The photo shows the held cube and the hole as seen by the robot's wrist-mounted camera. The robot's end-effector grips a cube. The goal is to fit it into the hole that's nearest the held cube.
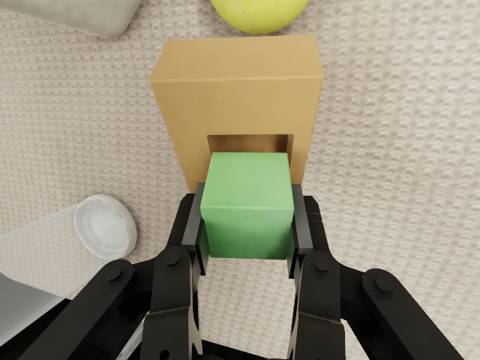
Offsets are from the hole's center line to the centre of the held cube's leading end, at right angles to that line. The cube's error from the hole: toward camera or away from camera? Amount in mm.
Away from camera, 4 mm.

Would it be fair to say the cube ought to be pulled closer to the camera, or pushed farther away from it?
pulled

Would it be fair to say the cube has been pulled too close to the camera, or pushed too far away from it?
pushed

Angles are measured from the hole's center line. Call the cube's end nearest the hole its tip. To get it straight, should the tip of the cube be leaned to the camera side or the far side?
Lean it 10° to the camera side.
